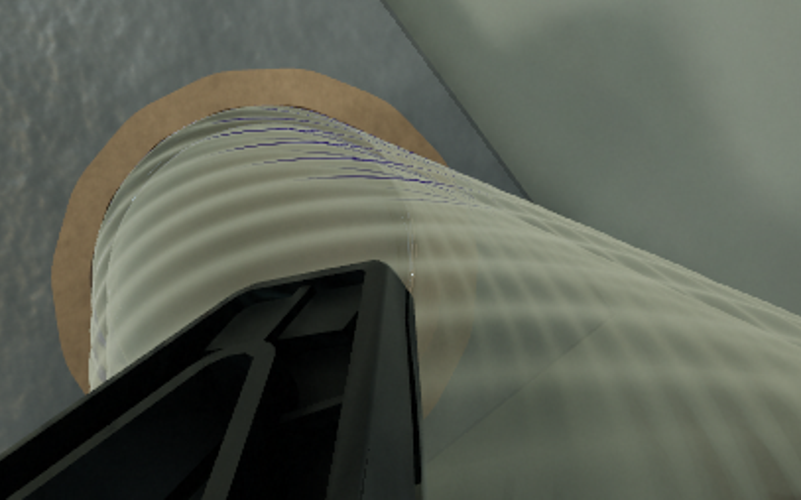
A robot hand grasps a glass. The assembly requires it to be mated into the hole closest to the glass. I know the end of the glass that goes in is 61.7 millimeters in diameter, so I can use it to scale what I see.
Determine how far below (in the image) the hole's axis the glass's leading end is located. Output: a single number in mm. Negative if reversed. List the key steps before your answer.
Leading end at (259, 266), hole at (269, 281)
Gap along the axis ≈ 5.6 mm
Pushed straight in, it lands at (256, 260)
Its miss has a component of 21.5 px toward the top of the picture
Scale that way ≈ 5.6 px/mm
Offset = 21.5 / 5.6 = 3.8 mm
So: -3.8
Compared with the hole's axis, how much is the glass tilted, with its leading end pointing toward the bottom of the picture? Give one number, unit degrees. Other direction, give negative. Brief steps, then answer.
Leading end at (259, 266)
10 mm back along its center line: (272, 286)
If it were straight, that would be at (264, 276)
The difference has a component of 9.9 px toward the bottom of the picture
At about 6.04 px/mm, that's 9.9 / 6.04 = 1.6 mm
Its back end leans asin(1.6 / 10) = 9° that way, so its leading end points toward the top of the picture
So: -9
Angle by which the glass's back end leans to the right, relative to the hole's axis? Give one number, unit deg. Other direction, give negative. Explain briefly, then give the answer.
Leading end at (259, 266)
10 mm back along its center line: (272, 286)
If it were straight, that would be at (264, 276)
The difference has a component of 7.4 px to the right
At about 6.06 px/mm, that's 7.4 / 6.06 = 1.2 mm
Its back end leans asin(1.2 / 10) = 7° that way, so its leading end points to the left
So: 7
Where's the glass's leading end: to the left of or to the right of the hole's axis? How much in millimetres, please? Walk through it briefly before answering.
Leading end at (259, 266), hole at (269, 281)
Gap along the axis ≈ 5.6 mm
Pushed straight in, it lands at (256, 260)
Its miss has a component of 13.1 px to the left
Scale that way ≈ 5.61 px/mm
Offset = 13.1 / 5.61 = 2.3 mm
So: Left, 2.3 mm
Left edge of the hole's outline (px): (89, 285)
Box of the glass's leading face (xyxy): [91, 103, 416, 419]
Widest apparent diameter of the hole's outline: 355 px
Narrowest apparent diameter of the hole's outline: 346 px
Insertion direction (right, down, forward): [-0.11, -0.04, 0.99]
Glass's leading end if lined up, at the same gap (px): (272, 287)
